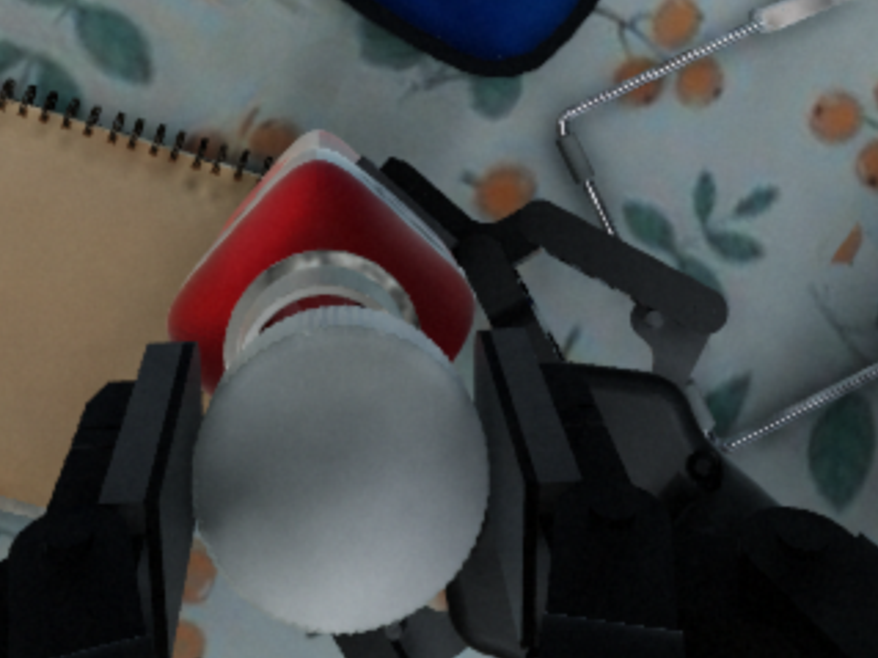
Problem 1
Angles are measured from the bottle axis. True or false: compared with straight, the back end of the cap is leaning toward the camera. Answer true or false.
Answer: true

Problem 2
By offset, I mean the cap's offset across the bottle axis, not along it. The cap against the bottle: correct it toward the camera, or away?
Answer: away

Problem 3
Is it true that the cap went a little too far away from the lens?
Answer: No

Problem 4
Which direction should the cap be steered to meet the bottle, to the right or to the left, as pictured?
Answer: It should be steered to the left.

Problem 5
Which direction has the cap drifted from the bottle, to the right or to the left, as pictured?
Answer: It has drifted to the right.
